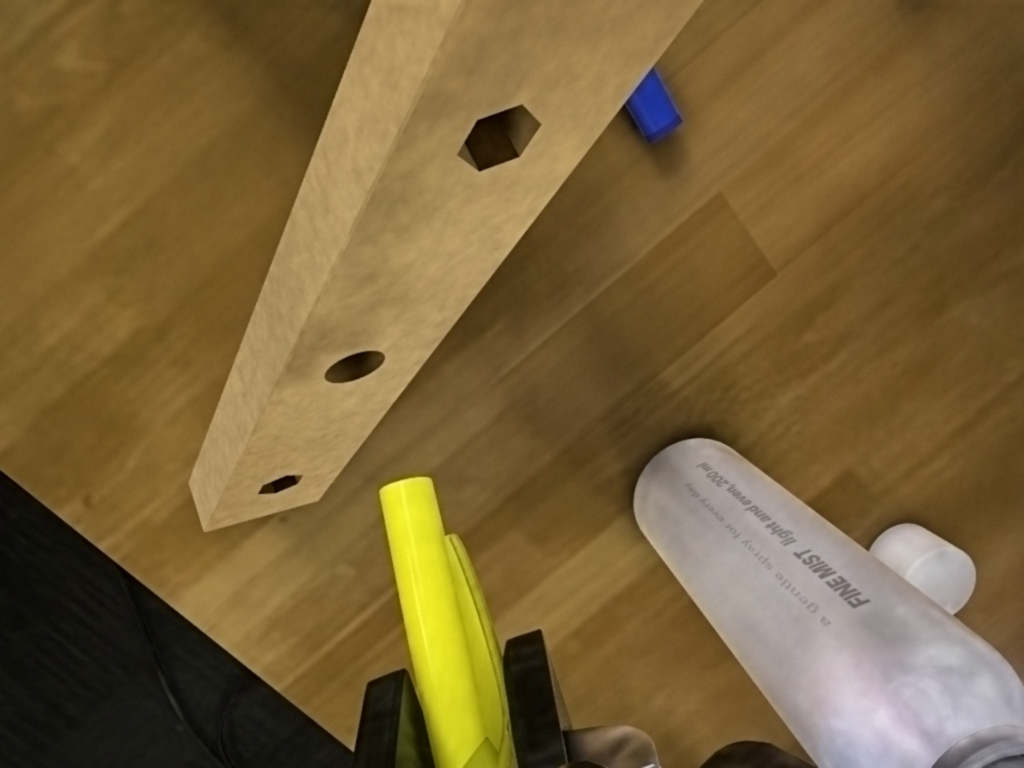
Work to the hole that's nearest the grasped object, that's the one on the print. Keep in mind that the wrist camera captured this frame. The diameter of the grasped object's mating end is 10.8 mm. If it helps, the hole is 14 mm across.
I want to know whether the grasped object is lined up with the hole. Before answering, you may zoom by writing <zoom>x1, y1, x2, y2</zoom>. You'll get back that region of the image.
<zoom>190, 280, 630, 720</zoom>
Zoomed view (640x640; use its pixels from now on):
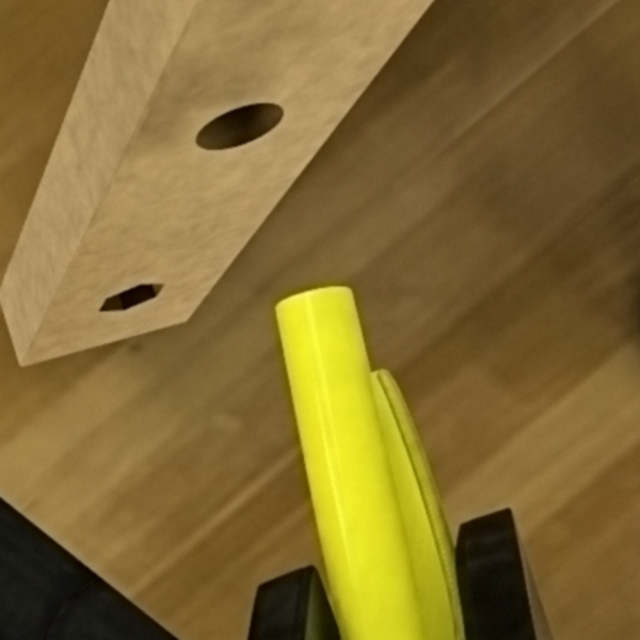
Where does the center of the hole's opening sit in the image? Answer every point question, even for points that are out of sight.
(240, 127)
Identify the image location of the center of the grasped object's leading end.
(313, 297)
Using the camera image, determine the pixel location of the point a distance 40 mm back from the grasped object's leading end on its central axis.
(381, 601)
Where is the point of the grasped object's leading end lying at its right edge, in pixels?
(351, 288)
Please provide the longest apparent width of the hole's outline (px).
93 px
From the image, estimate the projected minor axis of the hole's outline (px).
36 px
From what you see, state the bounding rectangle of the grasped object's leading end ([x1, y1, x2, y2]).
[274, 285, 351, 310]
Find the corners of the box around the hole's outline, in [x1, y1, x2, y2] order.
[195, 103, 283, 149]
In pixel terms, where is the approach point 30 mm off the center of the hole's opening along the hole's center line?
(311, 304)
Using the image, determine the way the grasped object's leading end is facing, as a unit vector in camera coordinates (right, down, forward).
[-0.26, -0.91, 0.31]
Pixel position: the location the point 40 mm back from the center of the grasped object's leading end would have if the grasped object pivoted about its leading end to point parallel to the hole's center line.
(428, 583)
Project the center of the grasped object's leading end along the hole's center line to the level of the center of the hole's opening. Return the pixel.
(235, 106)
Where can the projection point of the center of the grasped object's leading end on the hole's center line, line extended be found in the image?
(314, 310)
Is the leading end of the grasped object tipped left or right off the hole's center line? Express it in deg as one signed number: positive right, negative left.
9.1
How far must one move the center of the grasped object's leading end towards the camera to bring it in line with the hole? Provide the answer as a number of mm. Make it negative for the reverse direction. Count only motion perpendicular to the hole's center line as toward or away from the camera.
-7.7
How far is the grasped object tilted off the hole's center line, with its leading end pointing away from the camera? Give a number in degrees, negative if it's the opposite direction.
-0.6
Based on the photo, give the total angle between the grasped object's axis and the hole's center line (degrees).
9.1°
